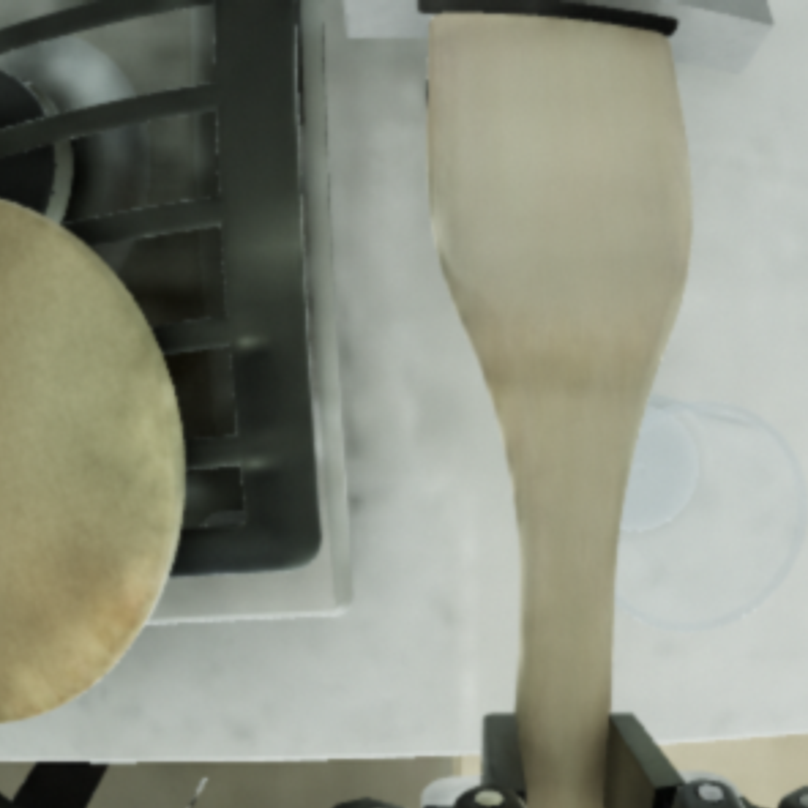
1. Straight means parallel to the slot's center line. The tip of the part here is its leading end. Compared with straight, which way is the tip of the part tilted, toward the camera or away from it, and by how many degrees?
Toward the camera, 6.9°
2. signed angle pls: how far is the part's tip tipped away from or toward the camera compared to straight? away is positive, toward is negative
-6.9°
